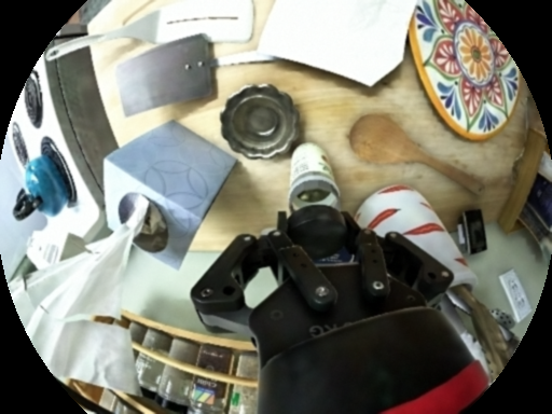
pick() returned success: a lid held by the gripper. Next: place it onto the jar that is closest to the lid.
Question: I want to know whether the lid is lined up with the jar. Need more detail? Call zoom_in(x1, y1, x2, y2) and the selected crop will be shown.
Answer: zoom_in(250, 170, 360, 280)
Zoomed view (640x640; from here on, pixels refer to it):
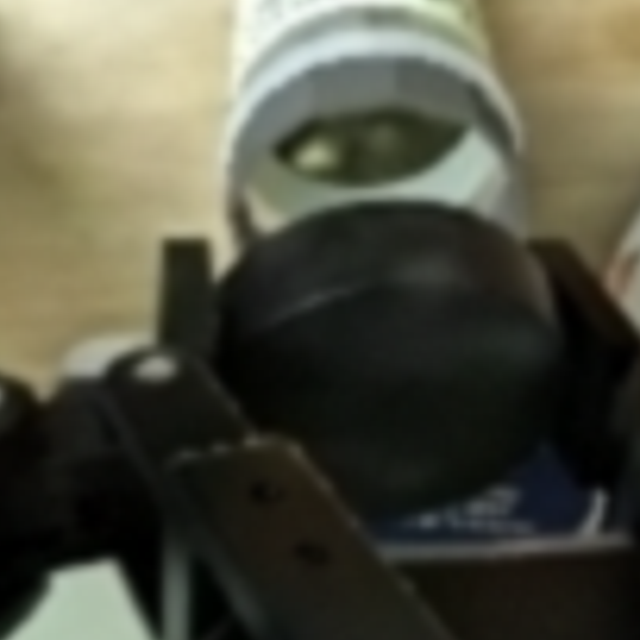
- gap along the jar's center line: 14.8 mm
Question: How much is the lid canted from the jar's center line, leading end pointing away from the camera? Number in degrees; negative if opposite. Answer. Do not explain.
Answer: -2
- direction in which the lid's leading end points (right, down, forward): [0.01, -0.64, 0.77]
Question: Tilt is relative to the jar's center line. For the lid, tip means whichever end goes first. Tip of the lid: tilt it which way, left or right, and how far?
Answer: 4° to the right
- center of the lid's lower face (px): (374, 337)
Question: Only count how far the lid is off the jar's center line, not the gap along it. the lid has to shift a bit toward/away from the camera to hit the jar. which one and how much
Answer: toward, 8.9 mm
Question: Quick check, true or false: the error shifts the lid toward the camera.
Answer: False
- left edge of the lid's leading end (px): (197, 362)
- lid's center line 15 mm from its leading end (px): (388, 417)
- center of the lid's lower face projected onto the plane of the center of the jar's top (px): (368, 269)
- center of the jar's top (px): (378, 223)
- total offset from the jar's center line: 9.1 mm
